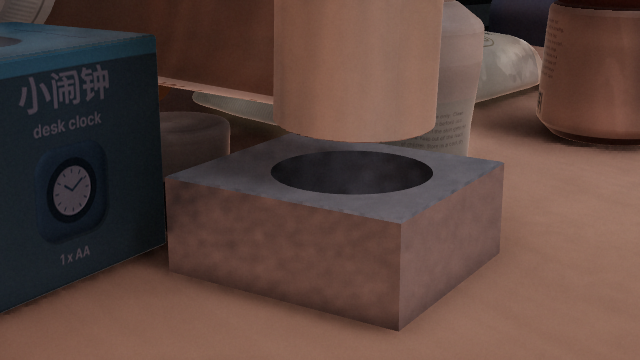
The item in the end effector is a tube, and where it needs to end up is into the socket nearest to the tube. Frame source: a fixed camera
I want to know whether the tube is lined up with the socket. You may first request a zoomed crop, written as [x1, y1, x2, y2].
[230, 0, 500, 270]
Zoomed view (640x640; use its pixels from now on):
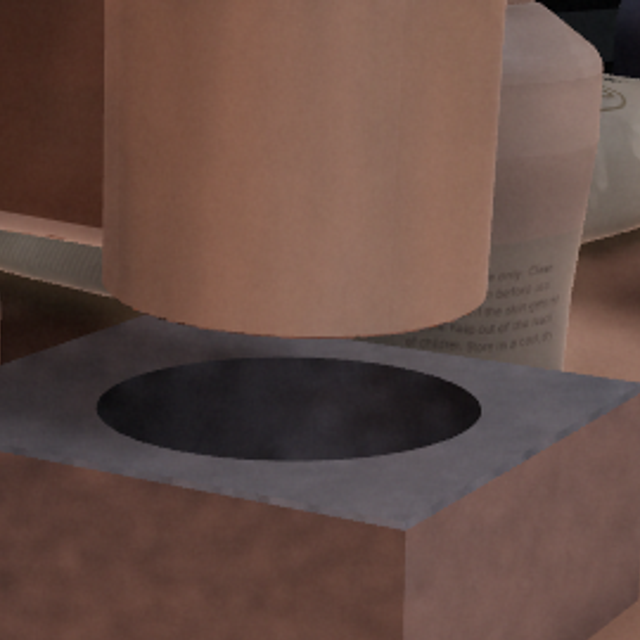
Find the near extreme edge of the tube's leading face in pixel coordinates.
(293, 339)
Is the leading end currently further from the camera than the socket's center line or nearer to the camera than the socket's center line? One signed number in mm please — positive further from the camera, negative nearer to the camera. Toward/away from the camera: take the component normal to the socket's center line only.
-1
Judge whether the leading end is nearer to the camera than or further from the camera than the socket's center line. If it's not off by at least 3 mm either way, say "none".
none
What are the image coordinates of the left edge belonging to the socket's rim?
(96, 403)
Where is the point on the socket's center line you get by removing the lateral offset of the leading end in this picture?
(289, 282)
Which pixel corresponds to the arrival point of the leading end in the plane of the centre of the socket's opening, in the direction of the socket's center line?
(293, 406)
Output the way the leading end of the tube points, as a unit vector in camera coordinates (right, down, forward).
[-0.03, 0.95, 0.33]
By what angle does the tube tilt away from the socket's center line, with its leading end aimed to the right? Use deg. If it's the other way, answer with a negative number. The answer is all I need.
-2
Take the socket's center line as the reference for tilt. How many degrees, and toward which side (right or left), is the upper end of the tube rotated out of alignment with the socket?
2° to the right
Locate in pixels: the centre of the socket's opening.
(288, 404)
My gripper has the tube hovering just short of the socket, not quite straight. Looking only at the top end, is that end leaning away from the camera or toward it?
Toward the camera.
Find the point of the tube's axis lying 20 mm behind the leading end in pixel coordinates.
(300, 114)
